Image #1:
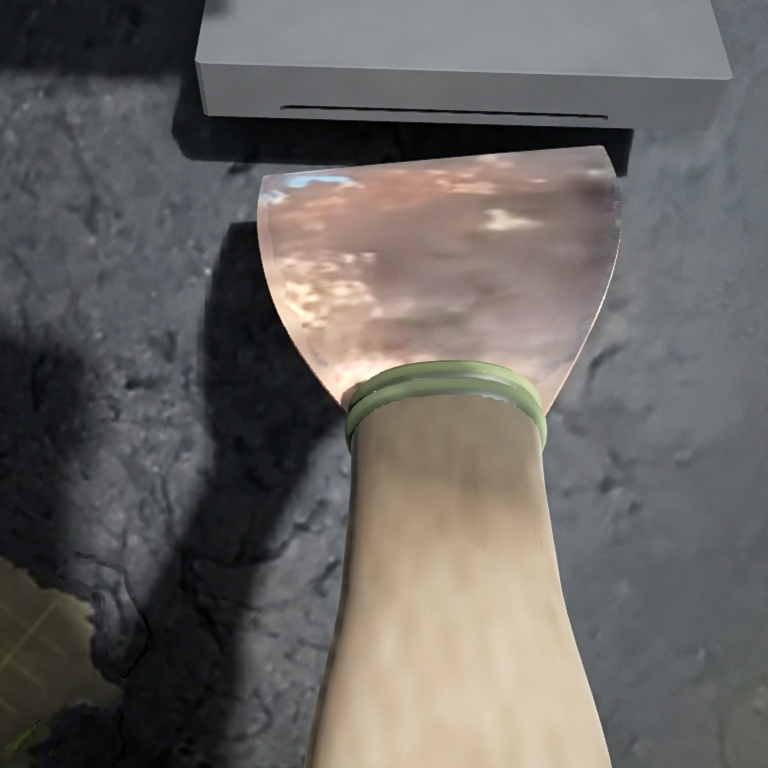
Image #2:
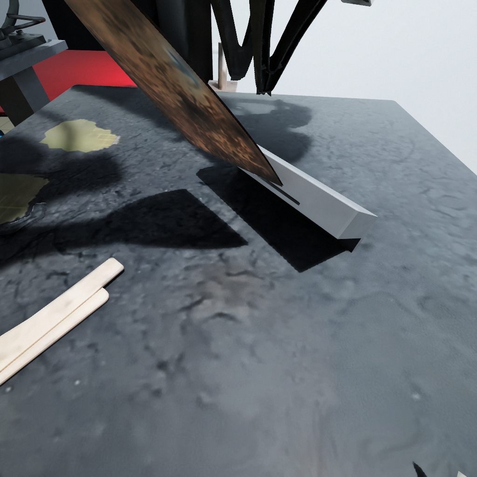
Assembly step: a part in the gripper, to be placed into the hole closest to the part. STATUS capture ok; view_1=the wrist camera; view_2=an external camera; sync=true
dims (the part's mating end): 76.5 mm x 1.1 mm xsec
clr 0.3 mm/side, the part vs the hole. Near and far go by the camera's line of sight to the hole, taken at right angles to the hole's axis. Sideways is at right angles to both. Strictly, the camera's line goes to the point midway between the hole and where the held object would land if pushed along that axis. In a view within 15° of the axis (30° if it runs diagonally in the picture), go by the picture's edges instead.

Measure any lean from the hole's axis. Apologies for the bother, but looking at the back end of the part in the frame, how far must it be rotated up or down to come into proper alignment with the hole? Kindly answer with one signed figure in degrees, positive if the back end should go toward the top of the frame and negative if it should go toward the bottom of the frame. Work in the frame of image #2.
-22°

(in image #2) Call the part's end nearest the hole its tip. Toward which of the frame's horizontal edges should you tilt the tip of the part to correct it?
Toward the top edge

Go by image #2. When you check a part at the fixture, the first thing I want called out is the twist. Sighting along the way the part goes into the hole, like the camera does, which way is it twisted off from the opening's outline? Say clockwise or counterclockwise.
counterclockwise

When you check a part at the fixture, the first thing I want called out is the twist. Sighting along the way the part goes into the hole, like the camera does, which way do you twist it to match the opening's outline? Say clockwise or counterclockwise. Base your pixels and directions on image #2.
clockwise

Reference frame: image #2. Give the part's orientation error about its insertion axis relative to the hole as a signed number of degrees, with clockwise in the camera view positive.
-8°

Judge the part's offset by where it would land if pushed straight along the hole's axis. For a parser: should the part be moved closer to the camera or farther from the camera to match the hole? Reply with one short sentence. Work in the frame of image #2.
It should be moved closer to the camera.

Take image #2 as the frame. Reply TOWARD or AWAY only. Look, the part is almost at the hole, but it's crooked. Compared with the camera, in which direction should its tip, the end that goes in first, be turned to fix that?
TOWARD

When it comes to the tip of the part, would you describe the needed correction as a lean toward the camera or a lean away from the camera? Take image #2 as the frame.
Toward

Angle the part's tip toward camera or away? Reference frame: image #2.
toward
